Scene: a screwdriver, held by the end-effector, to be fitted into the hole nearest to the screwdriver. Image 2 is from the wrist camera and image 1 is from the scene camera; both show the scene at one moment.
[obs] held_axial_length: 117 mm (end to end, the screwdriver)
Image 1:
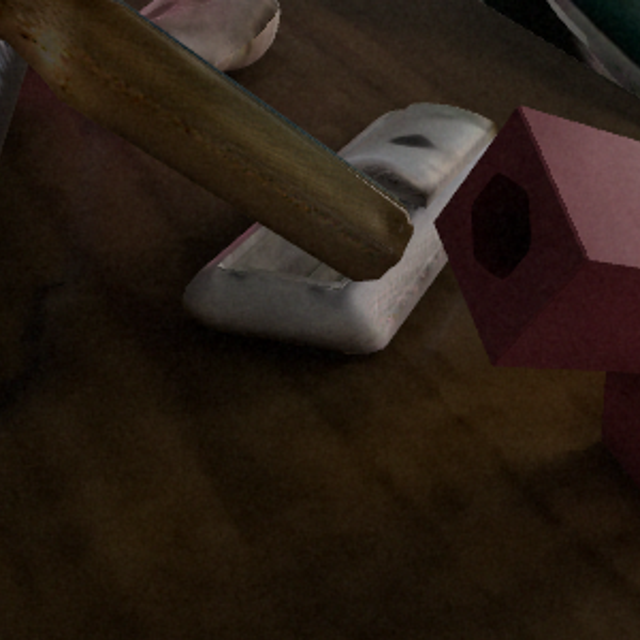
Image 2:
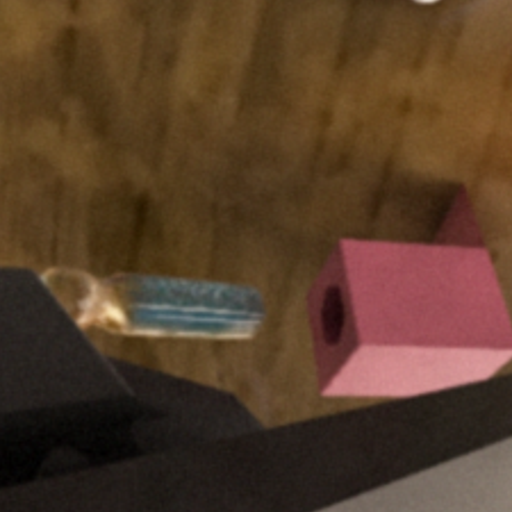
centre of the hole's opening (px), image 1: (500, 226)
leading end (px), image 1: (394, 251)
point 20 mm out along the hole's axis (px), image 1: (375, 204)
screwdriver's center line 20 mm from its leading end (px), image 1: (252, 156)
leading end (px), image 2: (254, 312)
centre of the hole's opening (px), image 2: (332, 315)
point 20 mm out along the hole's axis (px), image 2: (251, 312)
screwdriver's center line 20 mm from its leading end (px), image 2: (188, 307)
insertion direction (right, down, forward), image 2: [0.97, 0.09, 0.23]
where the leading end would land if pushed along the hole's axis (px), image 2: (323, 315)
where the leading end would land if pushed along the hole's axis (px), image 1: (503, 267)
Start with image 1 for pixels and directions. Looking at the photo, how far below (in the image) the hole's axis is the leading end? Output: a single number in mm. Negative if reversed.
5.9
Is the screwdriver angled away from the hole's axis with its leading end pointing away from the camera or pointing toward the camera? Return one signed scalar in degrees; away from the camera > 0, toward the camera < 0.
-9
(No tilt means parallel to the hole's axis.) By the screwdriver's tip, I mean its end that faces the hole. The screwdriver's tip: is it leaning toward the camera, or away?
toward
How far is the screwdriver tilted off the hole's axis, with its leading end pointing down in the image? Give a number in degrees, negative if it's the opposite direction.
26
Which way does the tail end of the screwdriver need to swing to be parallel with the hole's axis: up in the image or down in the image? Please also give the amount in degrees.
26° down
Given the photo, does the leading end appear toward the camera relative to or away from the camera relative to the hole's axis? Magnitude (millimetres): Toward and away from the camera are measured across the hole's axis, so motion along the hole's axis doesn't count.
1.6 mm toward
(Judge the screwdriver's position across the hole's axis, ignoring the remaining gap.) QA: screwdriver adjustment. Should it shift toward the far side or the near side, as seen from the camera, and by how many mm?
Far side, 1.6 mm
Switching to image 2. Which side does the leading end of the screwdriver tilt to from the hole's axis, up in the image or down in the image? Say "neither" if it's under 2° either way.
neither
